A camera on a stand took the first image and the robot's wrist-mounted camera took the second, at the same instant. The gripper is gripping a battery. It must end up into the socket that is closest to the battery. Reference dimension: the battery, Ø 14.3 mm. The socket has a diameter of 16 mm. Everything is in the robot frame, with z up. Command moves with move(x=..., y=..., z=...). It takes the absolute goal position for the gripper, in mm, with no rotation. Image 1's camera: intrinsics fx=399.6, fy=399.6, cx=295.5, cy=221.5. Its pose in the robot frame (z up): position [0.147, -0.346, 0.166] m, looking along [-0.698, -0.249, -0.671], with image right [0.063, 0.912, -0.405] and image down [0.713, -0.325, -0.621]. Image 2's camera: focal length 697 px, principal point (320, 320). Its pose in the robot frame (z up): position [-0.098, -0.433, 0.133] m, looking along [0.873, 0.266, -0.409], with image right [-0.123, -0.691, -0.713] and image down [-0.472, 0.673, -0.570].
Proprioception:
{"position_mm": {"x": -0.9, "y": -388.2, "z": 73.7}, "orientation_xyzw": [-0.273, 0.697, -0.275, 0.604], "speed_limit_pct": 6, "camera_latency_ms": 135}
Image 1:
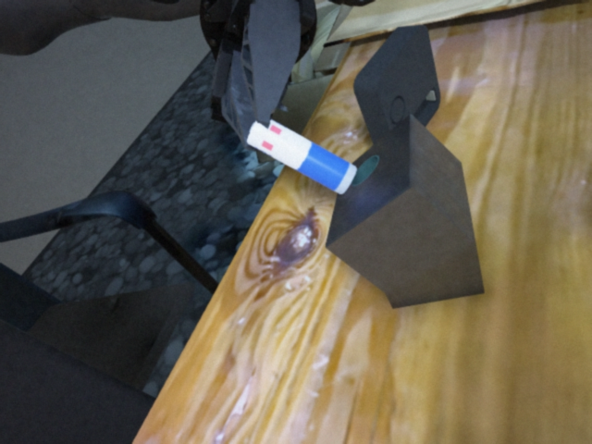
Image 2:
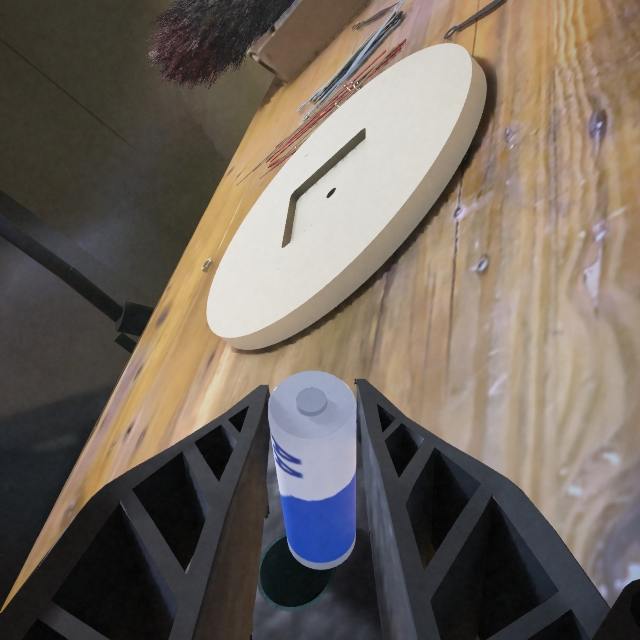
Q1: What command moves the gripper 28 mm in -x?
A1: move(x=-28.9, y=-388.2, z=73.7)
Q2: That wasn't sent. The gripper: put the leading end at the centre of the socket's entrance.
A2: move(x=-3.6, y=-380.4, z=74.3)
